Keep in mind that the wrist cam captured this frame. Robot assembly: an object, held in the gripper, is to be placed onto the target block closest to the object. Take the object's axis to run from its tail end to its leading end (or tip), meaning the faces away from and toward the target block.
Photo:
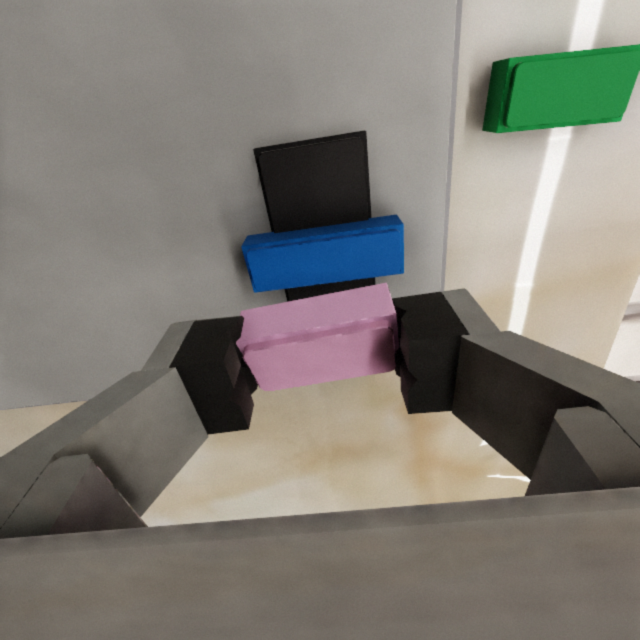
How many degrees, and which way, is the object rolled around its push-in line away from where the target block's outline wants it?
4° counterclockwise.
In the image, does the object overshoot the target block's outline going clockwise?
No.
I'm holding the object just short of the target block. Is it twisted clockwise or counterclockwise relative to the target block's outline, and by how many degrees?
Counterclockwise, 4 degrees.
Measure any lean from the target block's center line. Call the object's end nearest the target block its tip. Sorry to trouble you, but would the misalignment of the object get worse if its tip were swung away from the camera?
No
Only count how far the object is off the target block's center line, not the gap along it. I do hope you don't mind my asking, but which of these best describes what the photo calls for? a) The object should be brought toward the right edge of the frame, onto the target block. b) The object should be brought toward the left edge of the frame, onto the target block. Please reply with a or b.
a
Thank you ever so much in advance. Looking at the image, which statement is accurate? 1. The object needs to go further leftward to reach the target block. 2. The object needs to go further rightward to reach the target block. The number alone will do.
2
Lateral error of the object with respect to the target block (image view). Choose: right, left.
Left
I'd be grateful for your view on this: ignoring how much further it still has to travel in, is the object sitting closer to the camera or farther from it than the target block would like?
farther
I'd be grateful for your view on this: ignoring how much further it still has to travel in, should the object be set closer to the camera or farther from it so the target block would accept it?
closer
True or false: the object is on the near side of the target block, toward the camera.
False
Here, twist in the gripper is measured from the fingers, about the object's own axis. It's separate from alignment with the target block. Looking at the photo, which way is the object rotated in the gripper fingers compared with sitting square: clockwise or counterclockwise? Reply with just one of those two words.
counterclockwise
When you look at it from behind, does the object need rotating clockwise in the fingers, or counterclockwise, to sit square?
clockwise
